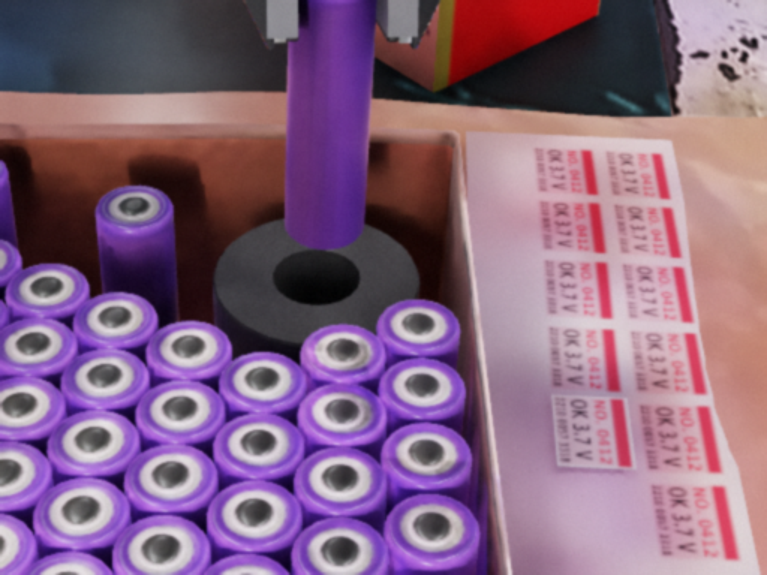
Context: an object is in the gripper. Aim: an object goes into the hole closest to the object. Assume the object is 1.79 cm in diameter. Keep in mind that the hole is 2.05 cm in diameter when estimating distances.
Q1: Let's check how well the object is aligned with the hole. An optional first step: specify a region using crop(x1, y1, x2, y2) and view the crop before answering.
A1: crop(50, 0, 510, 460)
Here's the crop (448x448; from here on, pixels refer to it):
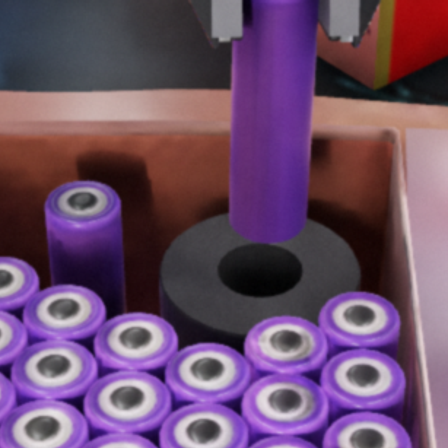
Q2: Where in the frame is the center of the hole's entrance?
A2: (260, 269)
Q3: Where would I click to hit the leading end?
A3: (267, 221)
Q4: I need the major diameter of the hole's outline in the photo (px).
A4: 85 px
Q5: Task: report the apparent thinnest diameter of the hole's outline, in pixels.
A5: 53 px
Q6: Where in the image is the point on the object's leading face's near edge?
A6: (267, 245)
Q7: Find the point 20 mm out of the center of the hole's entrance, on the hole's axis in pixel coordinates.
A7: (261, 203)
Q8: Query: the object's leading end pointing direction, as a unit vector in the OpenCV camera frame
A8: [-0.06, 0.78, 0.63]
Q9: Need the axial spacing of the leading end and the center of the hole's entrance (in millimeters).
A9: 18.2 mm
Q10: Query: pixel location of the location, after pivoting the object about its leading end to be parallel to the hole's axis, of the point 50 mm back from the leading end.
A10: (271, 35)
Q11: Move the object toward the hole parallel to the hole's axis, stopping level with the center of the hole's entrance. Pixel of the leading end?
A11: (266, 281)
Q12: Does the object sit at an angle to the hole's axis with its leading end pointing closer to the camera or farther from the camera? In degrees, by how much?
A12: Closer, 1°
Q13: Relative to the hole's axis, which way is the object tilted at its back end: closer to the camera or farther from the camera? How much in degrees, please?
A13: Farther, 1°
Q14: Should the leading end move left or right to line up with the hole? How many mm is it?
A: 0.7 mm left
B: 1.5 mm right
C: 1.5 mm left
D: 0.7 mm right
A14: C
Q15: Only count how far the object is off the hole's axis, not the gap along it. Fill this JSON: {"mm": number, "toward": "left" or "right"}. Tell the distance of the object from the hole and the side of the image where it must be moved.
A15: {"mm": 1.5, "toward": "left"}
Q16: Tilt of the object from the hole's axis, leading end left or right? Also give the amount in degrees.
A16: Left, 1°
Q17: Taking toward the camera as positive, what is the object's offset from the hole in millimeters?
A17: 4.5 mm
